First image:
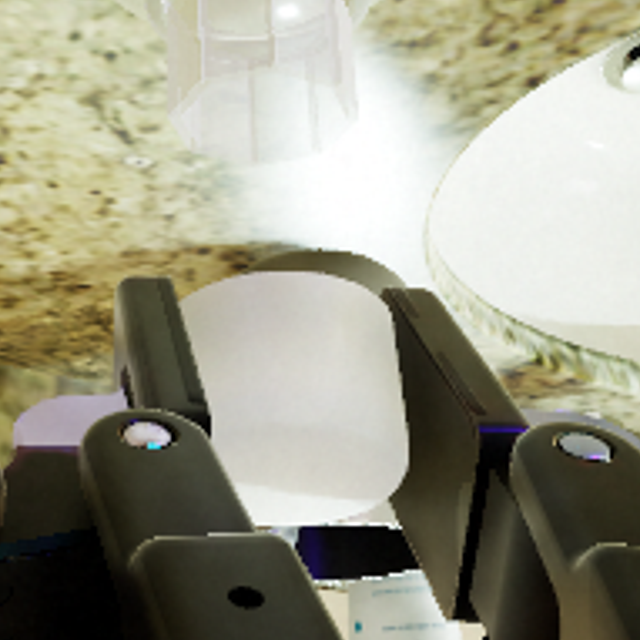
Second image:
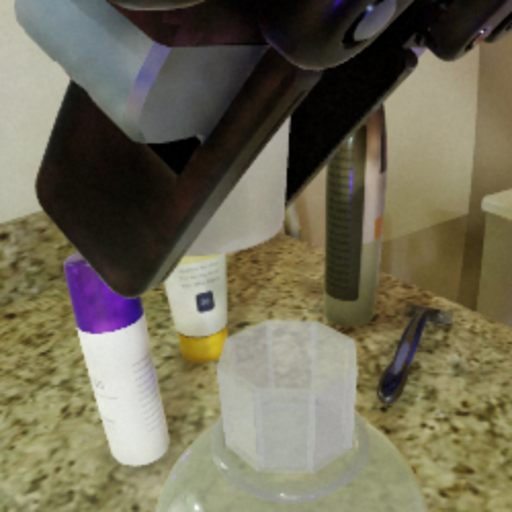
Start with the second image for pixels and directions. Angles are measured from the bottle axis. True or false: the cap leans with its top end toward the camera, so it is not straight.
True
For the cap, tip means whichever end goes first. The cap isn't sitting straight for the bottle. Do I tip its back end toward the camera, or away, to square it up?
Away
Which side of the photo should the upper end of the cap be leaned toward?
The left.
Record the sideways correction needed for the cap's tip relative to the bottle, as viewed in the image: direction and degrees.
Right, 5.8°
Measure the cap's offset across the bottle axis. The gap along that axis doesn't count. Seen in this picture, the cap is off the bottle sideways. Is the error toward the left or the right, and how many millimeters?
Toward the left, 13.4 mm
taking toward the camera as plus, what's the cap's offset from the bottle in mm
-6.1 mm
